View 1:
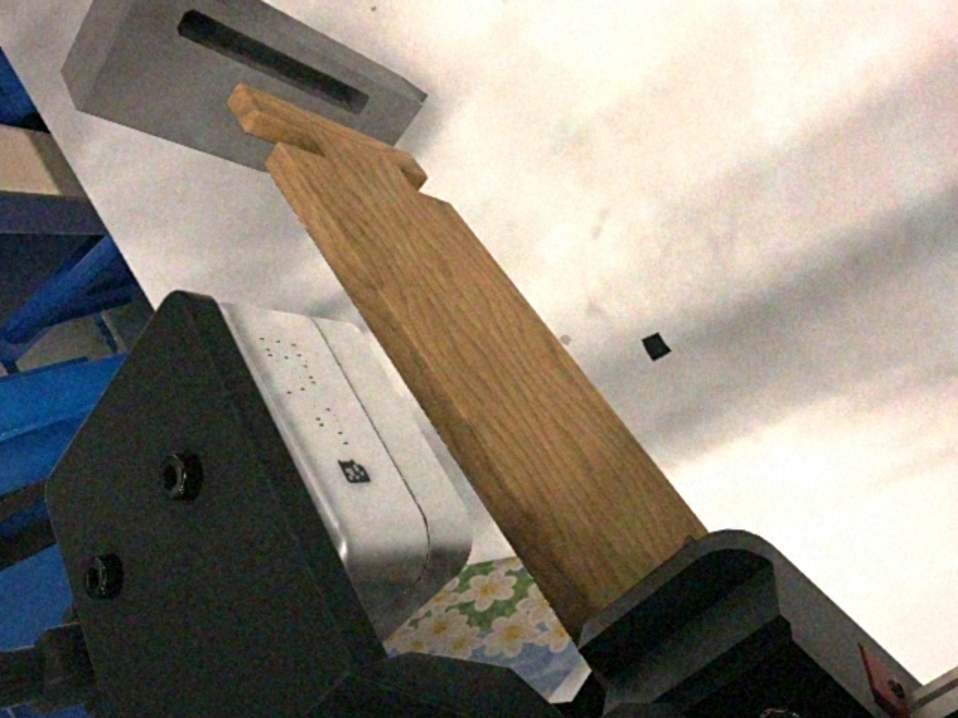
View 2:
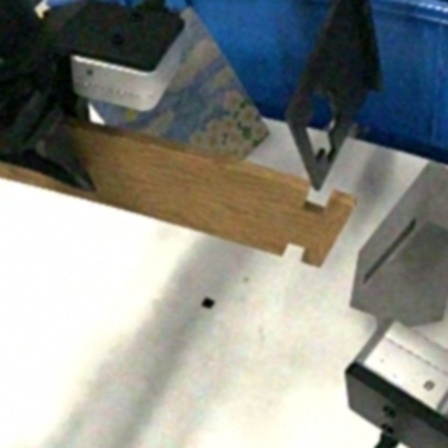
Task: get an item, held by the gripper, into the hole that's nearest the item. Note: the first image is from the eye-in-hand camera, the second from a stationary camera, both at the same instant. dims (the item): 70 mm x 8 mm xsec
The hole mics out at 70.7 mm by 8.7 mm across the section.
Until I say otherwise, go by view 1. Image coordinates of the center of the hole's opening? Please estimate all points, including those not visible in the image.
(283, 68)

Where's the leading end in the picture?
(327, 130)

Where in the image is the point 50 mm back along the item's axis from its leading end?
(408, 241)

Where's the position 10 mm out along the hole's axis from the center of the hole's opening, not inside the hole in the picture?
(295, 85)

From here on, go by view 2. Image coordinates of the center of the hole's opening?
(387, 253)

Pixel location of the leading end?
(337, 235)

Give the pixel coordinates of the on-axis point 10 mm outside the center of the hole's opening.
(373, 247)

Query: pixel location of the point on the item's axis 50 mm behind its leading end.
(257, 210)

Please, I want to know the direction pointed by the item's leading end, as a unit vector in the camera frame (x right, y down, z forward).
[0.96, 0.29, 0.04]

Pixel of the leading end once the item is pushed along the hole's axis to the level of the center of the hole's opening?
(386, 254)

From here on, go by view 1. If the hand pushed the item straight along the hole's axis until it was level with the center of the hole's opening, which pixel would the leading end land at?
(287, 70)

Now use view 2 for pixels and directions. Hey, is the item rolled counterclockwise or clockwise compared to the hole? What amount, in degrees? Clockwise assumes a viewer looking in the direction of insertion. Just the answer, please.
clockwise, 1°

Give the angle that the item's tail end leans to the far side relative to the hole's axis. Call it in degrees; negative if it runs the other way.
3

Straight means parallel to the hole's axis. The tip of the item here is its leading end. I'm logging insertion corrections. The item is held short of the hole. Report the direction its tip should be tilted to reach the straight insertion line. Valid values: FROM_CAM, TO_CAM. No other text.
FROM_CAM

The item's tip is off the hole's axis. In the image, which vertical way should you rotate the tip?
Down

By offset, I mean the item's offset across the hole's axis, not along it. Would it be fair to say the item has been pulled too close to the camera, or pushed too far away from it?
pushed

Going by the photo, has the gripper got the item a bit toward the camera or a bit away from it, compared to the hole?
A bit away from the camera, 1 mm.
